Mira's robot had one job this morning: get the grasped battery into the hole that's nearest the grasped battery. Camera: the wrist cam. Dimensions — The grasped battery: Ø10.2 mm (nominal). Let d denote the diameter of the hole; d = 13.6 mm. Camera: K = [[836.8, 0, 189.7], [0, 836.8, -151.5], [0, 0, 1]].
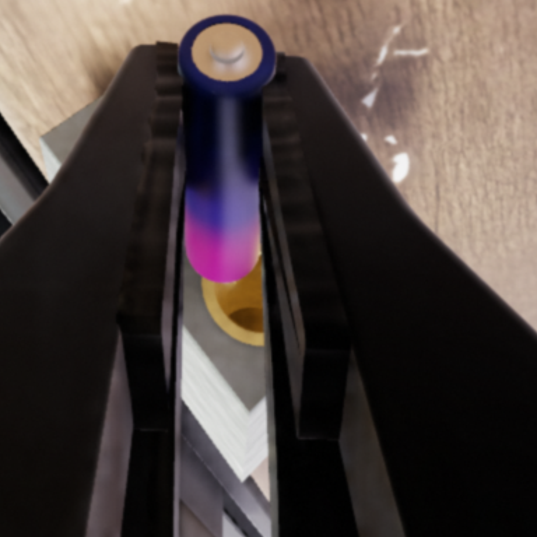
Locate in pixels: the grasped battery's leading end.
[222, 246]

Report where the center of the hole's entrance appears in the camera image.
[259, 282]

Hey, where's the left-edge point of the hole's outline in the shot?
[213, 276]

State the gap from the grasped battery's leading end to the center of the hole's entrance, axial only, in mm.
11.5 mm

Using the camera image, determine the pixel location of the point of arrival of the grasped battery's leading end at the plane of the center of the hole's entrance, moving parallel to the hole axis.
[221, 282]

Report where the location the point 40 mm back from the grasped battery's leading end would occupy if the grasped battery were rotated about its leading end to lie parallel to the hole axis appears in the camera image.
[228, 74]

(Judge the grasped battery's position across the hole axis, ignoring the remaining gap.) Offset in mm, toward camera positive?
0.7 mm

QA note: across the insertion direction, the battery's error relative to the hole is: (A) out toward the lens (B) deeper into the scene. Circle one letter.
A

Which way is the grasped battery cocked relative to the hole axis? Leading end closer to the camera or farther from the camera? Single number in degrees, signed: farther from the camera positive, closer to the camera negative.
-1

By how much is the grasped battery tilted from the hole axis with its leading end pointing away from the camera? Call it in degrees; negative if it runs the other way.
-1
